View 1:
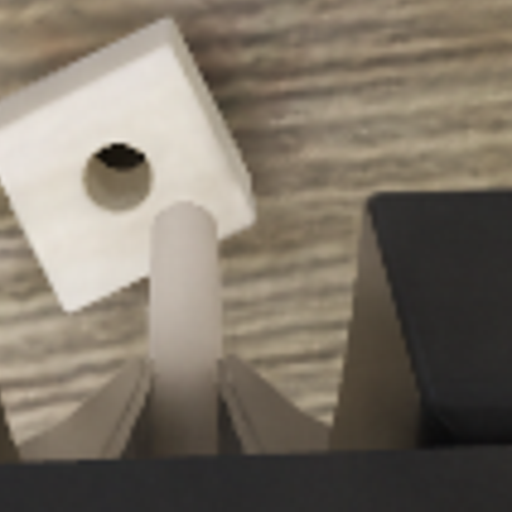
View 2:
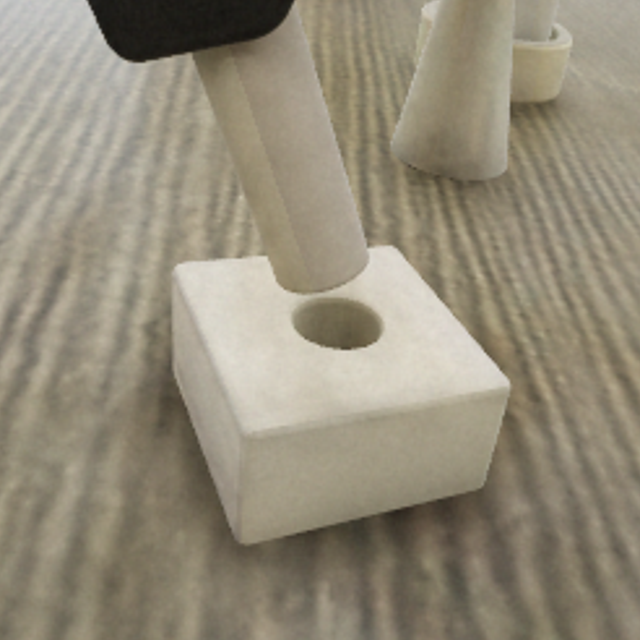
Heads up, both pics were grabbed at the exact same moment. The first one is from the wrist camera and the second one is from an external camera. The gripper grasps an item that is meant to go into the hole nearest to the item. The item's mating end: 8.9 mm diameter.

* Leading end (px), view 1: (184,225)
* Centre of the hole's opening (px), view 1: (118,179)
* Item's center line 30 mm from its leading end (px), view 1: (183,438)
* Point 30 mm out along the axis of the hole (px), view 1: (106,284)
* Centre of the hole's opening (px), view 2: (338,320)
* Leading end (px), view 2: (324,271)
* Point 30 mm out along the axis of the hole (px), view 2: (374,37)
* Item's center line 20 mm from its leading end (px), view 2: (254,51)
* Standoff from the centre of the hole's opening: 11.1 mm
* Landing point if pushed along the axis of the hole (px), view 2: (313,368)
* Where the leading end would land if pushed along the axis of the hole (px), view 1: (183,190)
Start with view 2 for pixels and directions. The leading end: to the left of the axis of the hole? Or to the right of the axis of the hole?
Left
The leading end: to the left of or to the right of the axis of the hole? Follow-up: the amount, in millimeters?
Left, 1.9 mm
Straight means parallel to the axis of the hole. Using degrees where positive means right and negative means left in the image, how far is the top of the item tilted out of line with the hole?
-22°
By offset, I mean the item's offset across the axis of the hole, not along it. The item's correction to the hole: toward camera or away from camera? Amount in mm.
Away from camera, 9.2 mm.
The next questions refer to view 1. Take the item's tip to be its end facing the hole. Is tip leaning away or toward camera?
toward
